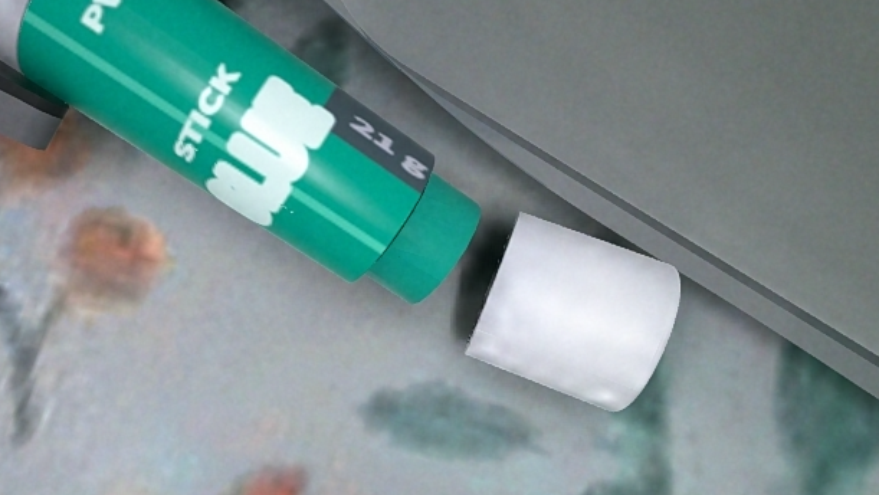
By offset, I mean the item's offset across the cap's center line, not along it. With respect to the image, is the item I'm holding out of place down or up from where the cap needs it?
up

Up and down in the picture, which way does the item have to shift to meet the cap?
Down

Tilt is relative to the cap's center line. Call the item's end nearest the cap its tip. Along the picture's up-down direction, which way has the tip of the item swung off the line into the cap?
Downward

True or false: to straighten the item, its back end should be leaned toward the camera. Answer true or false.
false

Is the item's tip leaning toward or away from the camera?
It's leaning away from the camera.
